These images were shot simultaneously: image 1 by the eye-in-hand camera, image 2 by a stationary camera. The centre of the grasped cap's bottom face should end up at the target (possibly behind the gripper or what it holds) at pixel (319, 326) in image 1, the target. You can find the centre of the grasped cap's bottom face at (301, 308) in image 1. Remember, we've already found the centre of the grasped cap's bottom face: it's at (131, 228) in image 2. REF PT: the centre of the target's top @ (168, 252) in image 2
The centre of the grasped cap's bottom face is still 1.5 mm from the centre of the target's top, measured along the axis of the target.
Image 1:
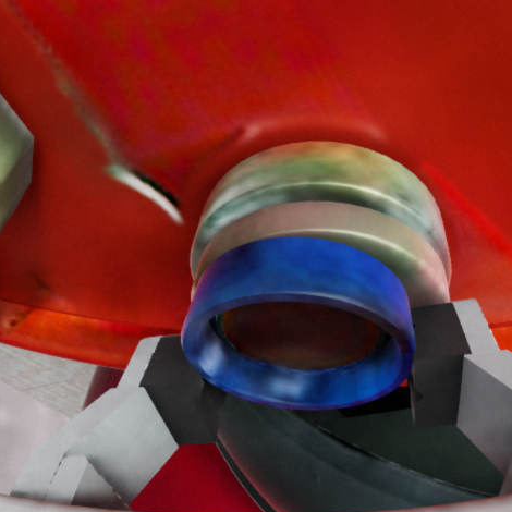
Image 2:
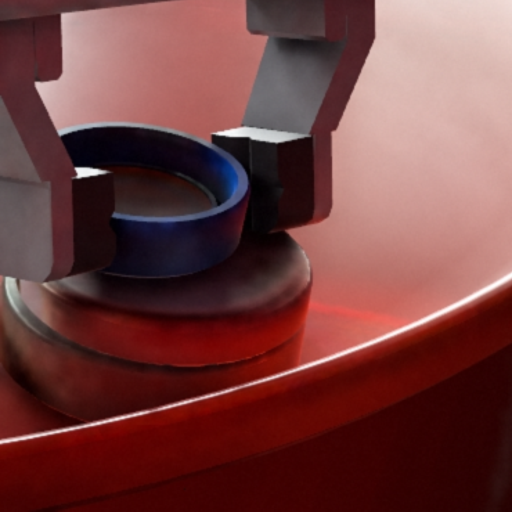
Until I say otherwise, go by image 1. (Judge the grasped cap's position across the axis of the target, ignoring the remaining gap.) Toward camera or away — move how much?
8 mm away from the camera.
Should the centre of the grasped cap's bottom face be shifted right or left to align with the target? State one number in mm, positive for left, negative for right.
-4
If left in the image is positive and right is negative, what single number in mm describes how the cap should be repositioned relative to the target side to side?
-4 mm
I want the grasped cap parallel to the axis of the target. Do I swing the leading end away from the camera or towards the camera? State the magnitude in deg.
0 deg
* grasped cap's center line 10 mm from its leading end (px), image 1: (297, 354)
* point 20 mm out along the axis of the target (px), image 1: (312, 417)
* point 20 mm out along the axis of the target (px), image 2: (180, 155)
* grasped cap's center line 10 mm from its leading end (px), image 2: (137, 179)
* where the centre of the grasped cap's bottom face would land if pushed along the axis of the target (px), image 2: (130, 235)
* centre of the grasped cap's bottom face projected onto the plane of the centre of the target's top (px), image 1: (302, 302)
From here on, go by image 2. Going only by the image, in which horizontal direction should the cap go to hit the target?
Rightward
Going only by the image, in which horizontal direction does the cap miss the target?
Leftward
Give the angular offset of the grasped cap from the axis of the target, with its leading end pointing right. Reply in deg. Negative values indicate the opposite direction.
0
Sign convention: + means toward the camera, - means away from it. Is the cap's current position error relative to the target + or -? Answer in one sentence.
The error is -.
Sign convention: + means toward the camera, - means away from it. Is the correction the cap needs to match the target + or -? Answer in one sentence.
The correction is +.
